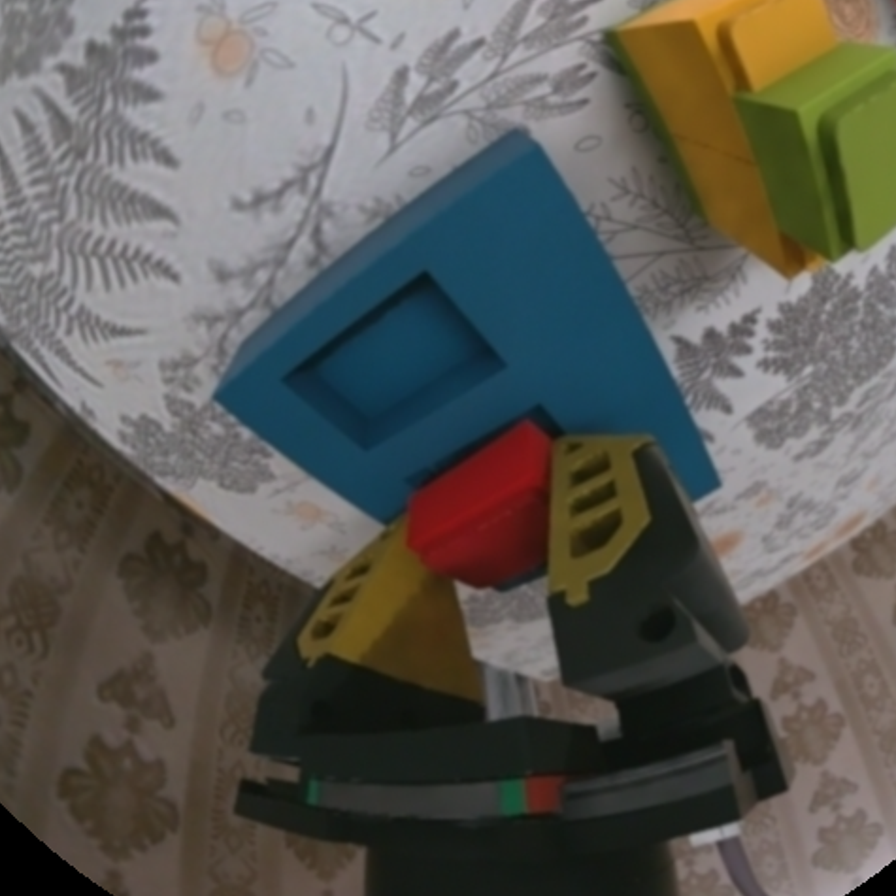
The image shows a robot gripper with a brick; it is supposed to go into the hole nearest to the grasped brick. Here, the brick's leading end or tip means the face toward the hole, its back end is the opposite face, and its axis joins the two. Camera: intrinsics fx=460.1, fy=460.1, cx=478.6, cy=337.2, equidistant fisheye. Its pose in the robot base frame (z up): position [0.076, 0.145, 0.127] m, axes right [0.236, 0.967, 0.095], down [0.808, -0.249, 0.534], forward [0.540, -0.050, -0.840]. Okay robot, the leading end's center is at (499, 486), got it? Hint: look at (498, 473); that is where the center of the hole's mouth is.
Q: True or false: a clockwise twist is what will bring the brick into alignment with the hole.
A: True

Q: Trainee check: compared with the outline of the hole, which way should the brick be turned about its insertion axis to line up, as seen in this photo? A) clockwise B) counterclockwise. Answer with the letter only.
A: A

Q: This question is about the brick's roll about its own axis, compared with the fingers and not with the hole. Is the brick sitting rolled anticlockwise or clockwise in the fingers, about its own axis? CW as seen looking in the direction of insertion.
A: Anticlockwise

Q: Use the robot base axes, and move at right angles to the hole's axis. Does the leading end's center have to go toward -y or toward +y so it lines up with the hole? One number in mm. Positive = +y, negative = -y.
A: 0

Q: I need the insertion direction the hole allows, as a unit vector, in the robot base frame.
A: [0.00, 0.00, -1.00]

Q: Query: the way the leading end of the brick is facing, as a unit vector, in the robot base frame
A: [0.04, 0.07, -1.00]

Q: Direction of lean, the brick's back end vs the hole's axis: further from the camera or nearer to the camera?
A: Nearer

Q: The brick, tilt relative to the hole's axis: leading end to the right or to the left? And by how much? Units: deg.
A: 4 degrees right

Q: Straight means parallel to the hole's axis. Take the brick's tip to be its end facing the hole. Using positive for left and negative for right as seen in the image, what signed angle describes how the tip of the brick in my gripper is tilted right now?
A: -4°

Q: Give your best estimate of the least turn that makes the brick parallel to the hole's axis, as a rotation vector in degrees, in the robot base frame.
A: [-4, 2, 0]

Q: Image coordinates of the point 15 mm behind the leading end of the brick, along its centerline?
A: (502, 526)

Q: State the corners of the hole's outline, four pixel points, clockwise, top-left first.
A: (402, 479), (539, 402), (591, 463), (466, 526)

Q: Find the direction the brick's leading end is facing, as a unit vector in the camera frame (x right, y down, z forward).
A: [-0.02, -0.52, 0.85]

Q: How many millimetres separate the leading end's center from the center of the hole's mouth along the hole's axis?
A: 5 mm

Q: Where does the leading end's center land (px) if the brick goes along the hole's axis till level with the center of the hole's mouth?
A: (497, 473)

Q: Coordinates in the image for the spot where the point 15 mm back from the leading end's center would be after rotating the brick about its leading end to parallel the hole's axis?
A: (506, 526)

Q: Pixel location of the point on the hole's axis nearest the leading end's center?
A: (500, 486)
